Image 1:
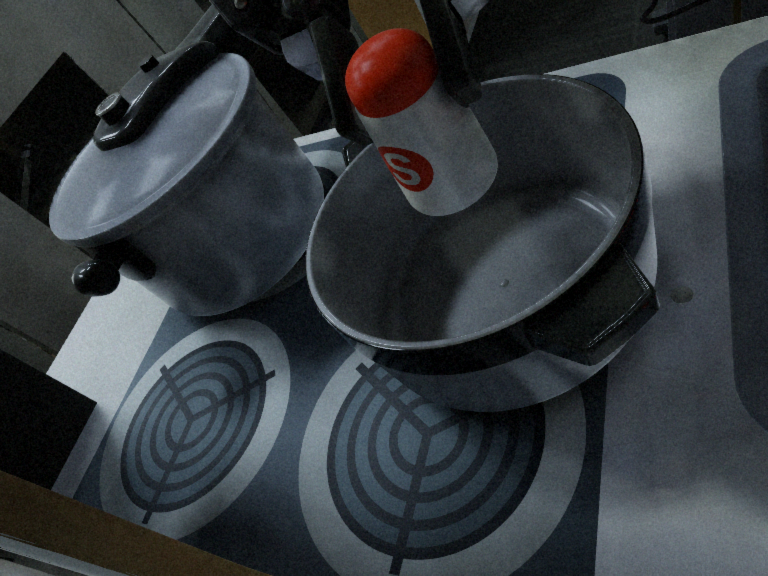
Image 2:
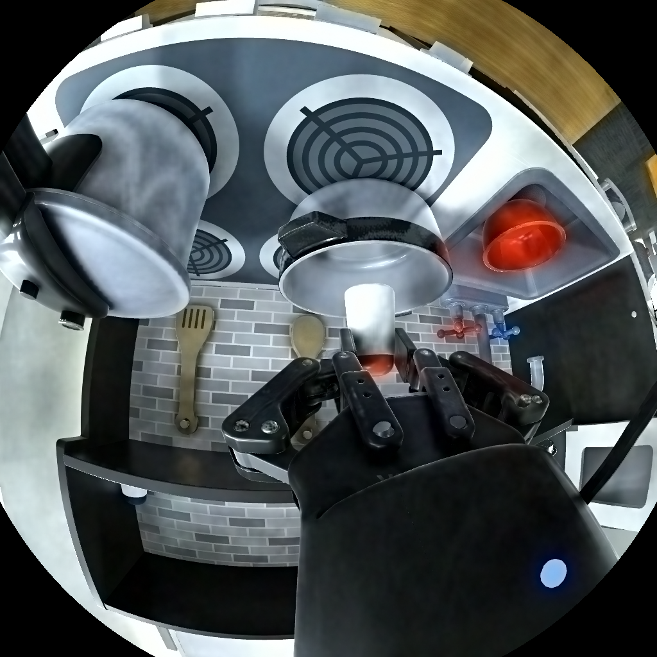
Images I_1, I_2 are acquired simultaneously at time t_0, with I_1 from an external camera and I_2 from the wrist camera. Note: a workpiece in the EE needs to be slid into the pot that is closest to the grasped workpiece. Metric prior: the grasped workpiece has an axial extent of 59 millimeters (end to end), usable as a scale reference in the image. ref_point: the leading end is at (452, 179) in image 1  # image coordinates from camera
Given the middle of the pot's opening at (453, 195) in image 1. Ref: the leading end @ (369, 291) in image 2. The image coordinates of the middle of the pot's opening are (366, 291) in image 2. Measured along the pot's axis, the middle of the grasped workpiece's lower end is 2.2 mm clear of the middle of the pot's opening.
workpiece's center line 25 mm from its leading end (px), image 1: (423, 130)
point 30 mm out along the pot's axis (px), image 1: (416, 132)
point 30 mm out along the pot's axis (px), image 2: (368, 331)
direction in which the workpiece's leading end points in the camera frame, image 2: [-0.02, -0.98, 0.21]
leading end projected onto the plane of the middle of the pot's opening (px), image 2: (369, 288)
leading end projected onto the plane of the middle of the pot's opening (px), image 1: (455, 183)
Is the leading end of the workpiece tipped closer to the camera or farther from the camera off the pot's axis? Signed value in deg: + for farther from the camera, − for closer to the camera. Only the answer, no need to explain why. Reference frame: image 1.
4.2
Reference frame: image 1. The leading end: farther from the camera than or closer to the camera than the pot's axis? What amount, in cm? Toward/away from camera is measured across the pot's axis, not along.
0.5 cm farther
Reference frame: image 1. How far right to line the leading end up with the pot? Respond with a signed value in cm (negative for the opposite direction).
-0.3
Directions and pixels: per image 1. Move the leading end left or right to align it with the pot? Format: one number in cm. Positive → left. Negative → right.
0.3
